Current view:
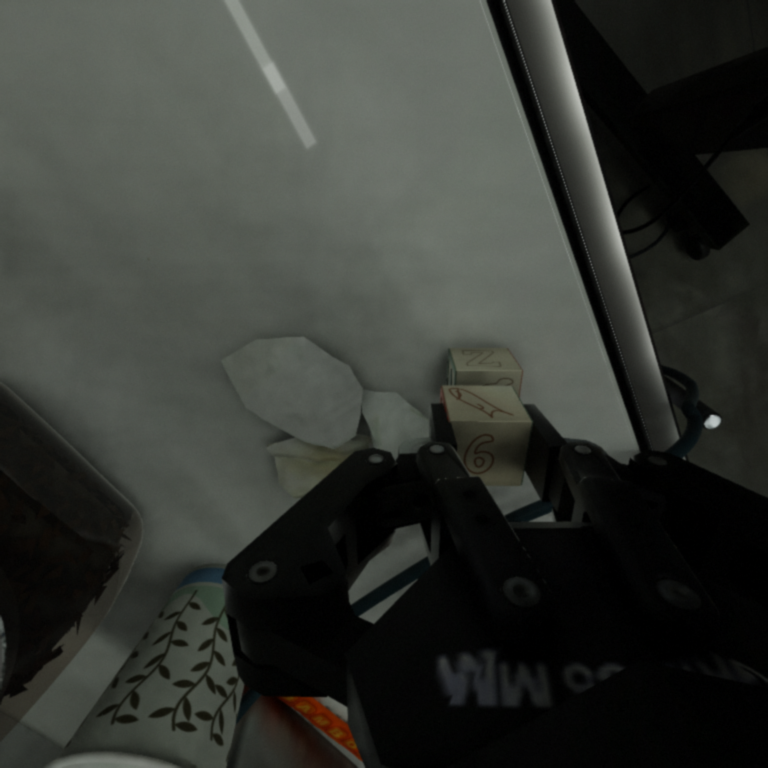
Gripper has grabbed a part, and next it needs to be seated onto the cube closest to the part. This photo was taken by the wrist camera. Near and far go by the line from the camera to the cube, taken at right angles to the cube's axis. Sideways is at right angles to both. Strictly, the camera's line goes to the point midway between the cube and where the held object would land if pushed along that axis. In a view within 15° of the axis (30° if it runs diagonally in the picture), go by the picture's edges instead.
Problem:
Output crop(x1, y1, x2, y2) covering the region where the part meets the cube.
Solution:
crop(370, 320, 560, 510)
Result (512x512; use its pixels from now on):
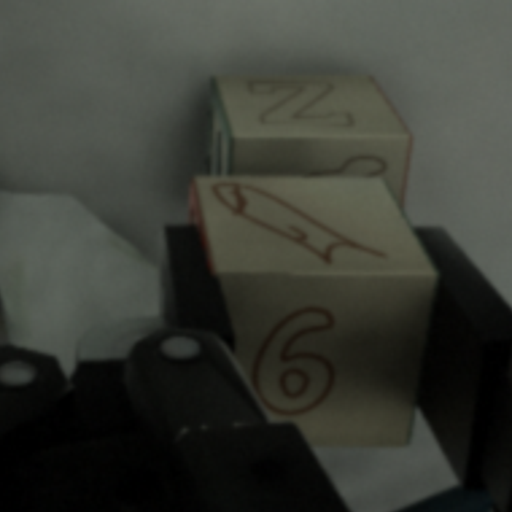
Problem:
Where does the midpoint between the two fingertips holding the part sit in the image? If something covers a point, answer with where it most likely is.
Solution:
[292, 284]
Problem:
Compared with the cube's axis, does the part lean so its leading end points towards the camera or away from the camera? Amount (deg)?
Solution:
0°
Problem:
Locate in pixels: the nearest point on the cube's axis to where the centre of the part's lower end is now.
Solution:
[328, 249]
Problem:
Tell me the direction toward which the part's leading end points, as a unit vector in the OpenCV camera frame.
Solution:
[0.03, -0.44, 0.90]
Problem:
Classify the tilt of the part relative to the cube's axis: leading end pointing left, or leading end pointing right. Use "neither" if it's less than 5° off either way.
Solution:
neither
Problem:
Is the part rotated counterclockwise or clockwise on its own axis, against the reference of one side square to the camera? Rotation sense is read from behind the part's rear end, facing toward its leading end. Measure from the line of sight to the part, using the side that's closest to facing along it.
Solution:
clockwise
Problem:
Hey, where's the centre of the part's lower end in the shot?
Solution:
[279, 256]
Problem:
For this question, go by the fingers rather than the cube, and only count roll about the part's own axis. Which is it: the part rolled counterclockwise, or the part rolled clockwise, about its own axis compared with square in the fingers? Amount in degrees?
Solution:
0°
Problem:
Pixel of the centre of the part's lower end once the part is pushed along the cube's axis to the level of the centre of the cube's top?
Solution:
[267, 221]
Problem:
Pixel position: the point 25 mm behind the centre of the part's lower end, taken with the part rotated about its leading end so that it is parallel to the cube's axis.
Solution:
[307, 344]
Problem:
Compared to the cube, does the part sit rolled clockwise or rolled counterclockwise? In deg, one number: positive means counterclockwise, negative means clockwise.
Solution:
0
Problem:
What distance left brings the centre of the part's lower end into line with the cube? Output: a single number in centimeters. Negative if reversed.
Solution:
-0.77
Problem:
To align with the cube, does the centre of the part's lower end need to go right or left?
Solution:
right
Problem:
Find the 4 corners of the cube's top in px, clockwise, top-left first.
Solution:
[229, 135], [415, 135], [392, 288], [219, 287]
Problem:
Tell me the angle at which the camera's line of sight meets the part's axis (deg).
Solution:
32°
